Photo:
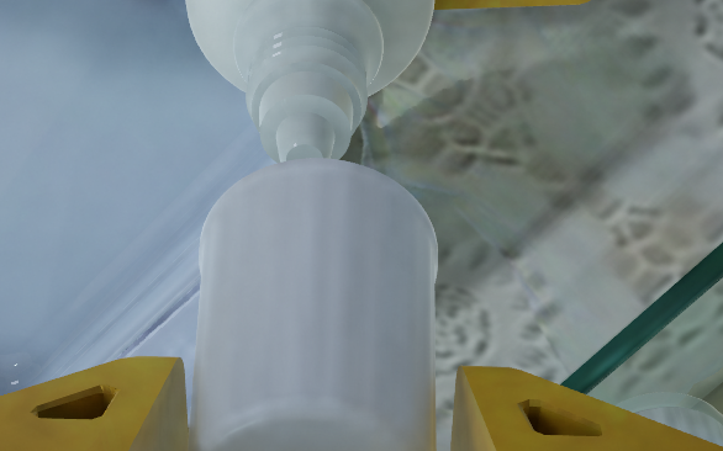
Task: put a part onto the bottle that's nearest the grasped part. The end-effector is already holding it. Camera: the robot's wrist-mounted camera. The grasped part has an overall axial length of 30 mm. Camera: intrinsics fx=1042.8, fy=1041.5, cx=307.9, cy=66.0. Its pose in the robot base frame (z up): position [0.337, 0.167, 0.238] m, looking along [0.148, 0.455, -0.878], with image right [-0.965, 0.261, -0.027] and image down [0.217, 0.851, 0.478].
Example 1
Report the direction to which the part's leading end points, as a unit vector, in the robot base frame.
[-0.01, -0.02, -1.00]
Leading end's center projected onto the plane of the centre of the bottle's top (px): (322, 103)
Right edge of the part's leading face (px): (437, 258)
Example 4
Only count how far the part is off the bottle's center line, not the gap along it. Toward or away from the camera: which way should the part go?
Away from the camera
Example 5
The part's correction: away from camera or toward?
Away from the camera.
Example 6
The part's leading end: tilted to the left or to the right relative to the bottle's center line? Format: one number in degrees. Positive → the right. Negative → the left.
0
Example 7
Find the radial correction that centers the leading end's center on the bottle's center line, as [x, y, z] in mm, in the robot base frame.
[4.6, 7.9, 0.0]
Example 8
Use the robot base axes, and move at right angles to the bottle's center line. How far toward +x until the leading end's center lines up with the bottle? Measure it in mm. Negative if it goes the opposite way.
+4.6
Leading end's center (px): (318, 252)
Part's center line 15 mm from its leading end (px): (314, 358)
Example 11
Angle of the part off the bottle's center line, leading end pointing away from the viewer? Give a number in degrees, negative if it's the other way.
-1
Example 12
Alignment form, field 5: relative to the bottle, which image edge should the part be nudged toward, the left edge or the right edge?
Left edge
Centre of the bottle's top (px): (304, 159)
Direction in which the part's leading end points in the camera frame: [0.03, -0.49, 0.87]
